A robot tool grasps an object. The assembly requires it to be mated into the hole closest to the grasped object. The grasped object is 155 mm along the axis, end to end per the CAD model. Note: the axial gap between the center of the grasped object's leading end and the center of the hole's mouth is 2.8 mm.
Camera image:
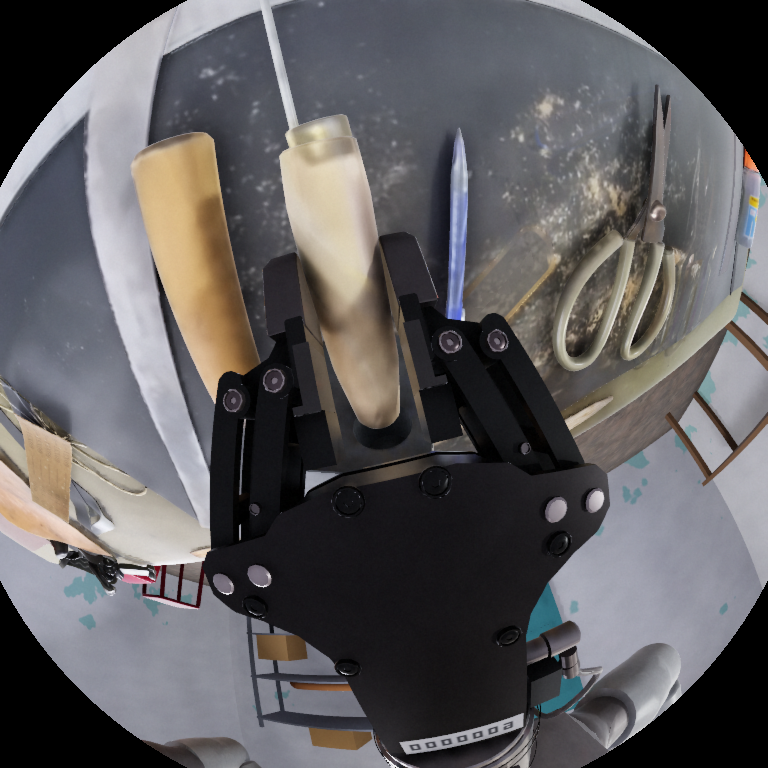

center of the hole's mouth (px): (382,424)
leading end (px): (379,415)
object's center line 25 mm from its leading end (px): (366,364)
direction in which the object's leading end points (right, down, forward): [0.16, 0.71, 0.69]
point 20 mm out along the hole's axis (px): (372,387)
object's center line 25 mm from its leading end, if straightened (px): (366,365)
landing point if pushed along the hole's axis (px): (380,420)
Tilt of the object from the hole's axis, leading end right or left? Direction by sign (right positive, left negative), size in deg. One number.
0
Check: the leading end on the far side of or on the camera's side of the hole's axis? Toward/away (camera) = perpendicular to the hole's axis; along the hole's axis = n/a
far side
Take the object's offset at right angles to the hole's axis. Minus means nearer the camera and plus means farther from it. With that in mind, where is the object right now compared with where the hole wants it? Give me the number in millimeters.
+2.2 mm
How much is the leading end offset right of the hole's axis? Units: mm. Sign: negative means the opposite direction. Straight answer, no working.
-0.2
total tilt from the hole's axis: 1°
